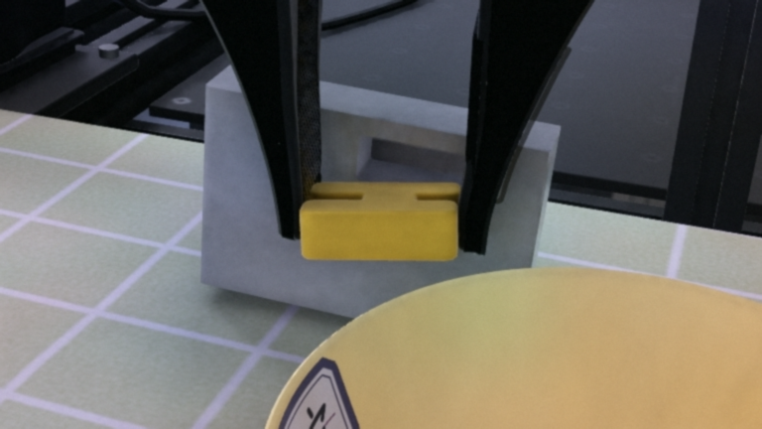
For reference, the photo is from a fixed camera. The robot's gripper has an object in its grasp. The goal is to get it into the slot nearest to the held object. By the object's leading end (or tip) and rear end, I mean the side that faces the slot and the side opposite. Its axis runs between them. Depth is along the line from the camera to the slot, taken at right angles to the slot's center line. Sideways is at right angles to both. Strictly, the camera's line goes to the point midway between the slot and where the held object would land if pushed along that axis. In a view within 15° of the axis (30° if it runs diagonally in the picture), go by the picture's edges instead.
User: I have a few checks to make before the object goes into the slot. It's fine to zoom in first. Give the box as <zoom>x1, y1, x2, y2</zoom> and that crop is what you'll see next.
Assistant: <zoom>260, 40, 570, 350</zoom>
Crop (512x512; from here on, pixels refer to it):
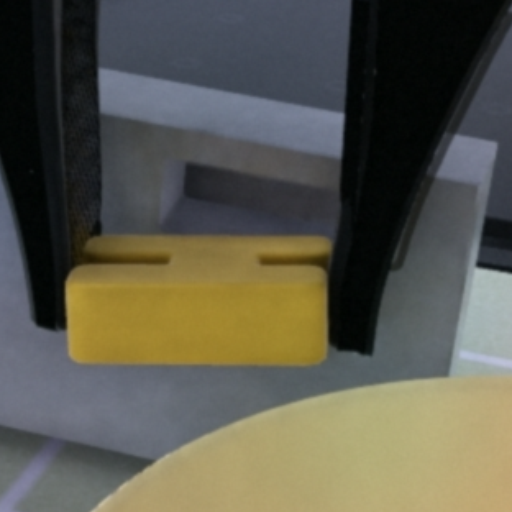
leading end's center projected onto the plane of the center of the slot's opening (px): (239, 226)
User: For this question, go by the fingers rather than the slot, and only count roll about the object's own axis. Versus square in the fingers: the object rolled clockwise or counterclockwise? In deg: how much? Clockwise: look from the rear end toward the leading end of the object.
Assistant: counterclockwise, 4°
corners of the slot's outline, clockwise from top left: (164, 156), (400, 202), (388, 277), (157, 230)
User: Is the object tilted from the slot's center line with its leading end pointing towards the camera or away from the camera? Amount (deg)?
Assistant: away, 11°
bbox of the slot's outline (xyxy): [157, 156, 400, 277]
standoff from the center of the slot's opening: 16 mm
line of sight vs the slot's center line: 26°
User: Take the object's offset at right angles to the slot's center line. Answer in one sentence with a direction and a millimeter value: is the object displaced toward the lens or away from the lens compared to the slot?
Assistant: It is displaced 5 mm away from the lens.
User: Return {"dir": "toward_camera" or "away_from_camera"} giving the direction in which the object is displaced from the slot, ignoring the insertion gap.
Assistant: {"dir": "away_from_camera"}
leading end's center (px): (211, 271)
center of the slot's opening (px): (276, 217)
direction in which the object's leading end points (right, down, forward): [0.10, -0.31, 0.94]
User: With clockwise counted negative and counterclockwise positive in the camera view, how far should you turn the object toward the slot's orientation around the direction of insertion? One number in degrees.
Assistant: -8°
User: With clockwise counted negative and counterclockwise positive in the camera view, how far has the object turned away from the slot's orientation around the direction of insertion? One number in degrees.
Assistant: +8°
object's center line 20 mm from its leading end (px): (196, 319)
